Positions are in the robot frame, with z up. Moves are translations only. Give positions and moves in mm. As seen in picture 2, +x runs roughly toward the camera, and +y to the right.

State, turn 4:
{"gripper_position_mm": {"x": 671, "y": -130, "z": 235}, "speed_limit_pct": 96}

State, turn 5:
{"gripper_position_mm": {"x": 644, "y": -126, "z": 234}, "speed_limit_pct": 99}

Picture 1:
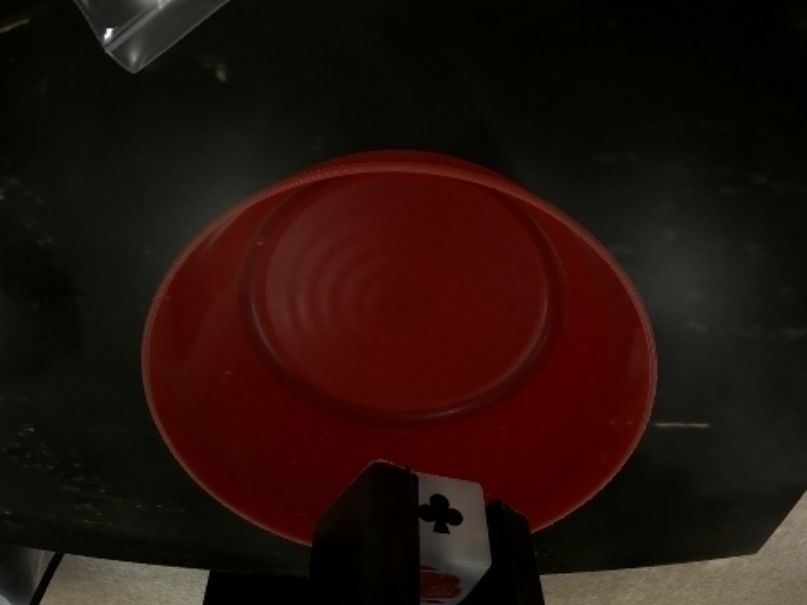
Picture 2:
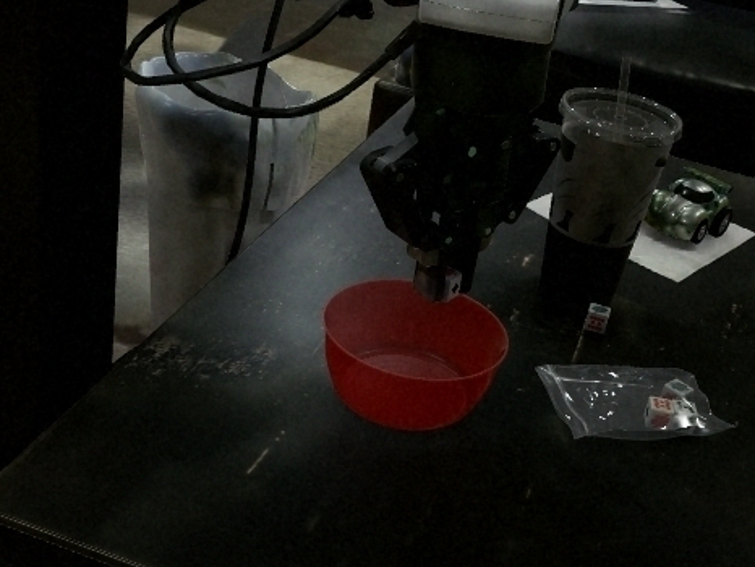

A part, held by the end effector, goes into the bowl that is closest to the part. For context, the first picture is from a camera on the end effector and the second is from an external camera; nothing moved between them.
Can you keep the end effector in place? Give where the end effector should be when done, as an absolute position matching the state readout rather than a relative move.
{"x": 644, "y": -126, "z": 234}
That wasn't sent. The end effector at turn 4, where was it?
{"x": 671, "y": -130, "z": 235}
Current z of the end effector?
234 mm
